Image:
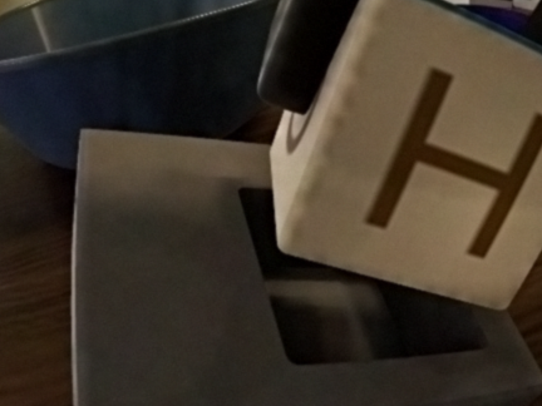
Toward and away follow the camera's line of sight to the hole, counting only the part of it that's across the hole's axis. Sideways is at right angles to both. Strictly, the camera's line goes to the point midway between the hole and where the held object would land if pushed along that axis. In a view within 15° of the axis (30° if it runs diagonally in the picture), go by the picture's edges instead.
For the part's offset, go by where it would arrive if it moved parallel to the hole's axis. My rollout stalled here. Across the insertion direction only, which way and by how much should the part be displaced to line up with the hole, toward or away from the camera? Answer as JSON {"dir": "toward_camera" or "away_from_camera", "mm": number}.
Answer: {"dir": "away_from_camera", "mm": 1.1}
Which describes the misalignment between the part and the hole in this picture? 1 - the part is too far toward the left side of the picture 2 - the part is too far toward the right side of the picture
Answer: 1
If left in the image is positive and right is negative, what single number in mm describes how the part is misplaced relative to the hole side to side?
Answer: +1.1 mm
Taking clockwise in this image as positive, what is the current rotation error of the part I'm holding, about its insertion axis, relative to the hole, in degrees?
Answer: +16°
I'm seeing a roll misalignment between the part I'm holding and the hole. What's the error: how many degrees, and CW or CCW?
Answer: 16° CW
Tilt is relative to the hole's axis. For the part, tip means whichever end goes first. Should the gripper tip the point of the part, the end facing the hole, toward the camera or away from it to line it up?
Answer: Away from it
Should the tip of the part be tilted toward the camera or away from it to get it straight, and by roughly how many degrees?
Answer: Away from the camera, 13°
